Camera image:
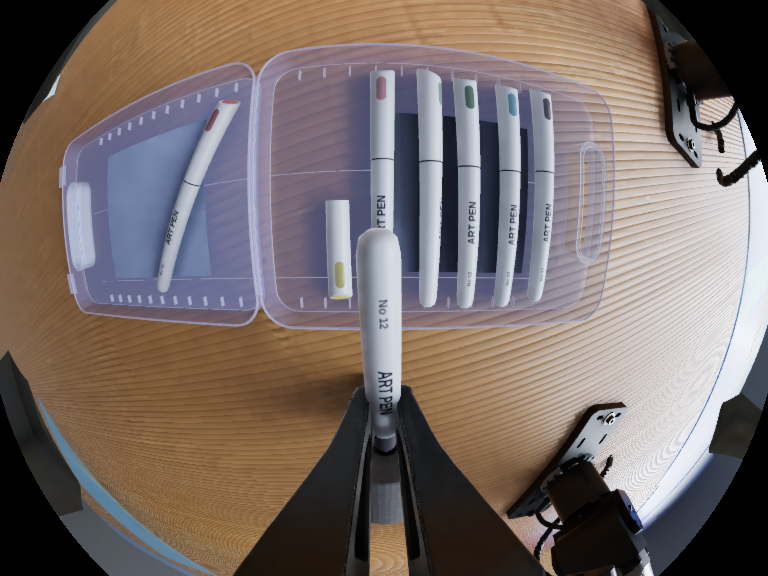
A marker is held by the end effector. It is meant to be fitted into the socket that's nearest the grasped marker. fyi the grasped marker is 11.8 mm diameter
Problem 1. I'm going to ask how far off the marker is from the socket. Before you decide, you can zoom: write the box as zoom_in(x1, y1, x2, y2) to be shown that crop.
zoom_in(320, 380, 450, 510)
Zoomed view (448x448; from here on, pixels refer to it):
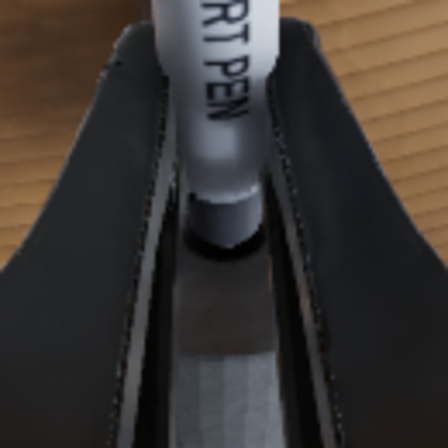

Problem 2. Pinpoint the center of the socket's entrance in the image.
(224, 226)

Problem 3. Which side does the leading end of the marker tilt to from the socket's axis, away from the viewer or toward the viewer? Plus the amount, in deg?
15° away

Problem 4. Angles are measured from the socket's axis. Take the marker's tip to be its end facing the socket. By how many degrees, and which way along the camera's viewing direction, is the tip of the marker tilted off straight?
15° away from the camera

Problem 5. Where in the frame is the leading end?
(225, 242)

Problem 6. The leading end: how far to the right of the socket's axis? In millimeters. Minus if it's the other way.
0

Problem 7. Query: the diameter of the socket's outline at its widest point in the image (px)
91

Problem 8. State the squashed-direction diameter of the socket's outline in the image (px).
66

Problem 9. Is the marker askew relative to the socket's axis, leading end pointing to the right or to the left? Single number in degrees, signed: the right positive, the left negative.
1

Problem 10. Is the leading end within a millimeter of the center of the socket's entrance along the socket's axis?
yes

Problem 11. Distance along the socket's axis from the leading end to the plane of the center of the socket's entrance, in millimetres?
1 mm

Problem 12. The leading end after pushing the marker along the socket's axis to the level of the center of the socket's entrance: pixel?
(225, 245)

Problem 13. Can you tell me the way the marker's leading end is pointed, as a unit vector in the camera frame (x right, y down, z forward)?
[0.01, 0.85, 0.53]

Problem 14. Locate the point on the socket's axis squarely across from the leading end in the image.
(224, 223)

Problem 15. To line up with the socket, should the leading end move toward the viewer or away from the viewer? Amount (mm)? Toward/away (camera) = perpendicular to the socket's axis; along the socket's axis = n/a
3 mm away

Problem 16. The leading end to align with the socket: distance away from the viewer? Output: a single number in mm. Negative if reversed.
3

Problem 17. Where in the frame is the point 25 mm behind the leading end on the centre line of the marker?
(223, 155)
